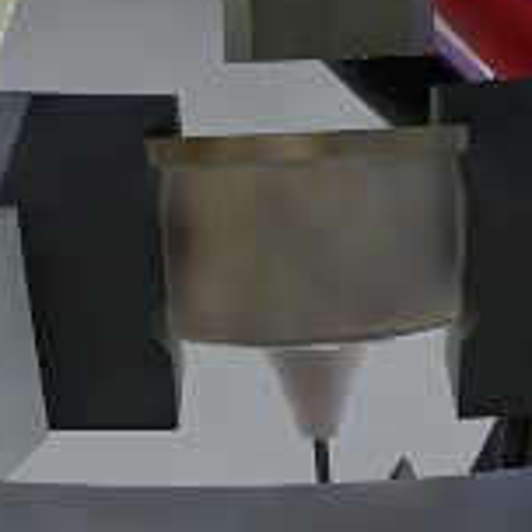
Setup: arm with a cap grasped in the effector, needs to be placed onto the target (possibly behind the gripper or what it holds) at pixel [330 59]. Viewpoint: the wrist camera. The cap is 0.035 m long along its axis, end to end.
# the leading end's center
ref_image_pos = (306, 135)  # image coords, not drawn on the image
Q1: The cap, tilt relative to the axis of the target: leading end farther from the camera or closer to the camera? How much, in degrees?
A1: farther, 4°

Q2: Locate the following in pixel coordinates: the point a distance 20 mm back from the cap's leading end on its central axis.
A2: (319, 447)

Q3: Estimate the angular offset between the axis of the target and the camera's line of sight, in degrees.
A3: 90°

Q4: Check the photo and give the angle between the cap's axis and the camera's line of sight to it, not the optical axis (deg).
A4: 89°

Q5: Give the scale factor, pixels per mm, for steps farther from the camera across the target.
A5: 0.2

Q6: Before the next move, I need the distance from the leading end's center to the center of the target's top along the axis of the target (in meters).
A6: 0.005 m

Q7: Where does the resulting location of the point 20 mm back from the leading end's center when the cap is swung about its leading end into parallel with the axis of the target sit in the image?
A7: (318, 441)

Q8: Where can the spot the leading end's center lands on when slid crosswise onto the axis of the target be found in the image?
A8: (333, 130)

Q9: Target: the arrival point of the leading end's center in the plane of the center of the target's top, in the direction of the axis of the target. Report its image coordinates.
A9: (303, 60)
